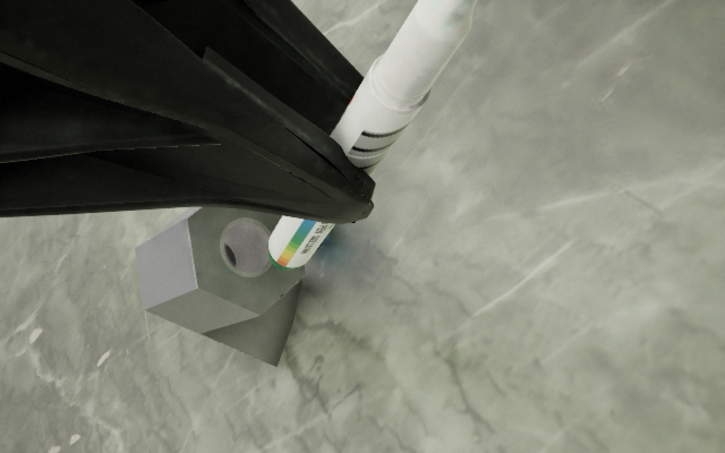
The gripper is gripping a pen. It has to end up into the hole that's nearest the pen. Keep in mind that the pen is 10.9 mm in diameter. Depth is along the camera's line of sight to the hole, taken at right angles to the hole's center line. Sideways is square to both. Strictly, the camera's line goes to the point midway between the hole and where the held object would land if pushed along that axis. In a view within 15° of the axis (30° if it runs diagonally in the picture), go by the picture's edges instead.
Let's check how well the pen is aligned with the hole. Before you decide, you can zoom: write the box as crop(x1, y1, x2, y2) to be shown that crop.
crop(170, 130, 380, 340)
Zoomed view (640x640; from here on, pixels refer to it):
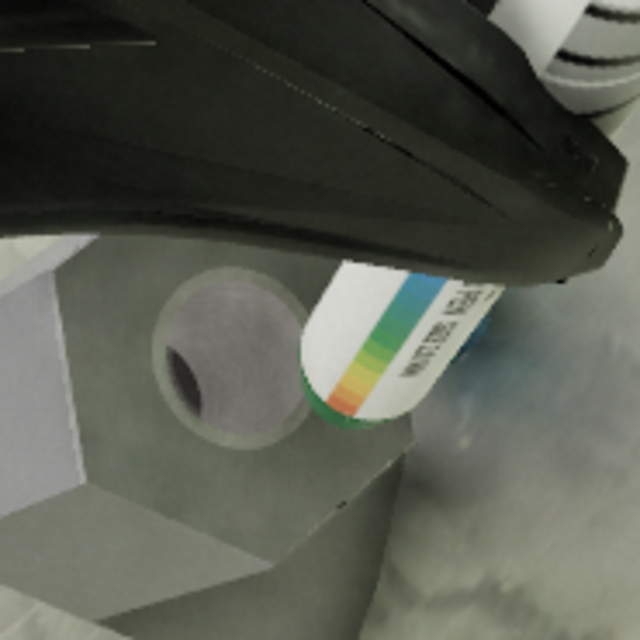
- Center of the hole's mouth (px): [238, 357]
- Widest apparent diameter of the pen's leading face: 110 px
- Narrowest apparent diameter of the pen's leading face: 104 px
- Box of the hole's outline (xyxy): [166, 281, 309, 434]
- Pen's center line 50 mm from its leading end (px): [487, 177]
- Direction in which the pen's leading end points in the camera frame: [-0.25, 0.29, 0.92]
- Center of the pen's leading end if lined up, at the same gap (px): [274, 341]
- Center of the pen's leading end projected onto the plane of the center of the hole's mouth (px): [315, 393]

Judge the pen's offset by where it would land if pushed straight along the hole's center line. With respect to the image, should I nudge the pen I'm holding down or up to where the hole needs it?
up

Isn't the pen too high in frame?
No

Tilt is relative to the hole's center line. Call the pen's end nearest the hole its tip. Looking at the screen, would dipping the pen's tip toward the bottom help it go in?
No

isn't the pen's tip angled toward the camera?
no

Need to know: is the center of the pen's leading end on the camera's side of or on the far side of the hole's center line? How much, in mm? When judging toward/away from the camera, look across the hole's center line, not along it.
Far side, 5.1 mm

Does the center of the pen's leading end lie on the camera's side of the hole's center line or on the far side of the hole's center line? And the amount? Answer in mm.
Far side, 5.1 mm
